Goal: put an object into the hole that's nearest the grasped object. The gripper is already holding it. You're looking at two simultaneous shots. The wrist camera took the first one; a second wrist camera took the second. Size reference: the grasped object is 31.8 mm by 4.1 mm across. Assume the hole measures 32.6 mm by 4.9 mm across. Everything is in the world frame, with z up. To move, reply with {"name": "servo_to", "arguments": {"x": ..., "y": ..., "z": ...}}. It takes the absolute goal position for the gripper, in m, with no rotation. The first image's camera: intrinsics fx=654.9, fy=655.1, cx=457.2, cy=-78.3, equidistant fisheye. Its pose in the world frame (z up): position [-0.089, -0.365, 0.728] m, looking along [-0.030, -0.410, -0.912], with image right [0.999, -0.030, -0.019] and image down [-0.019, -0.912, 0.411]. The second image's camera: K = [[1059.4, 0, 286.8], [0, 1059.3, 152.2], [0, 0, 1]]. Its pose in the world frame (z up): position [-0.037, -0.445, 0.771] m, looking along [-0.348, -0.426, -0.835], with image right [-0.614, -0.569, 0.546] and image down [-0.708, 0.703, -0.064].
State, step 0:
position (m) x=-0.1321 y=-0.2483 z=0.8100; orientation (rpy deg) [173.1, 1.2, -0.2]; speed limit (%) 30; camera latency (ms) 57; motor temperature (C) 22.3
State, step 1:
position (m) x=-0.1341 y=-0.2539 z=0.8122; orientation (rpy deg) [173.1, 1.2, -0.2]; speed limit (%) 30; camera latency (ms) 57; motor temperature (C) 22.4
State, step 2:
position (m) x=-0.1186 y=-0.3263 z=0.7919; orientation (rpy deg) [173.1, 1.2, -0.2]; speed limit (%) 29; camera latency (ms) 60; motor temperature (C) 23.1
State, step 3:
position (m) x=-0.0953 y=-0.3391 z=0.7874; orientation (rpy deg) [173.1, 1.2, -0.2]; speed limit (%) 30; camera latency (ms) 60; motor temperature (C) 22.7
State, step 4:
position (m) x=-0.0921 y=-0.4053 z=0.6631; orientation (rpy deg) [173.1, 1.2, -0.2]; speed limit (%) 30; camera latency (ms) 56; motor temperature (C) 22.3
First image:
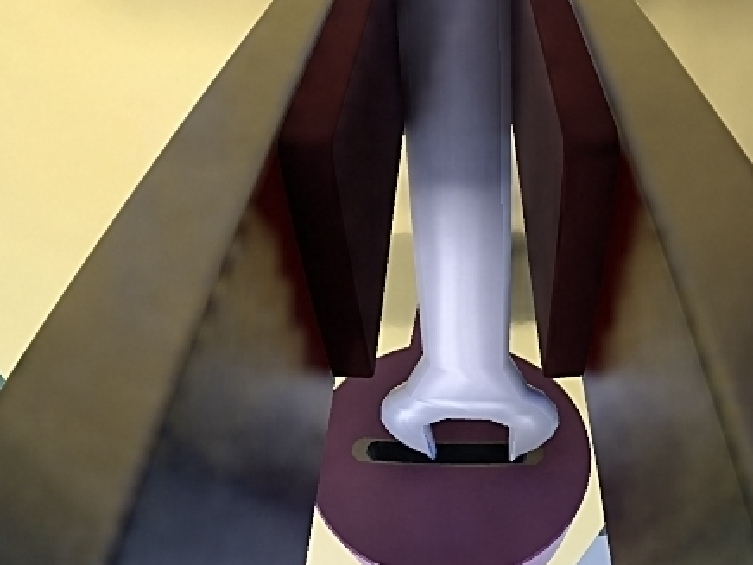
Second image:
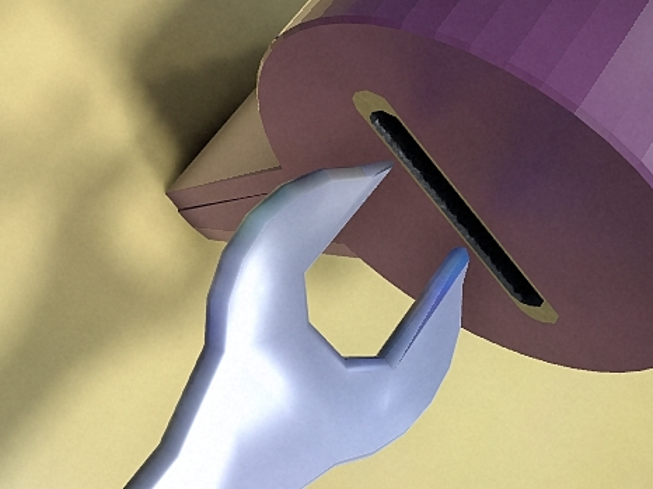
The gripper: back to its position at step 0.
{"name": "servo_to", "arguments": {"x": -0.1321, "y": -0.2483, "z": 0.8100}}
